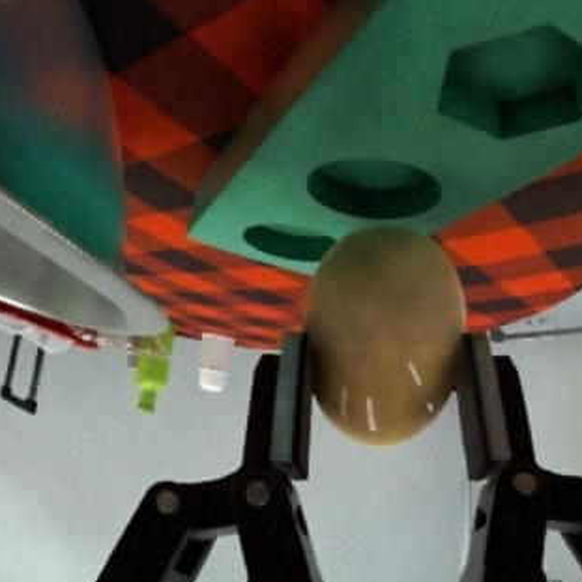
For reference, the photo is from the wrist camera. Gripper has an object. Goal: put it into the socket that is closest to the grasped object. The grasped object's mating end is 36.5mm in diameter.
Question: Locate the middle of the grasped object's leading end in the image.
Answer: (391,223)
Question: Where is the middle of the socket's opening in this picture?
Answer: (373,192)
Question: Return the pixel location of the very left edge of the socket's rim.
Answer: (306,186)
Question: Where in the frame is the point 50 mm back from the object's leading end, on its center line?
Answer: (380,394)
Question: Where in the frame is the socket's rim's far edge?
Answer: (373,219)
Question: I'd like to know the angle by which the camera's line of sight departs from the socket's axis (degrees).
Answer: 63.5°
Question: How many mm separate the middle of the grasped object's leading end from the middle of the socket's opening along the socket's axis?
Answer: 9.6 mm
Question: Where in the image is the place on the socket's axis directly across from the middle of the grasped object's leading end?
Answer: (371,222)
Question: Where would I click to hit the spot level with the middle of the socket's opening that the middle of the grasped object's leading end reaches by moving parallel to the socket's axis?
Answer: (392,193)
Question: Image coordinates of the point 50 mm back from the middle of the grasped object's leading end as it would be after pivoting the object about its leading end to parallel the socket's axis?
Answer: (382,401)
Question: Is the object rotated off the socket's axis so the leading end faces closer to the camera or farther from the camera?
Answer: closer
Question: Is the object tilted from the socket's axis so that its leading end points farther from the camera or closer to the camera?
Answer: closer
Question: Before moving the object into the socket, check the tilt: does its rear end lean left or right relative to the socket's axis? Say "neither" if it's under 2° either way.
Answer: neither
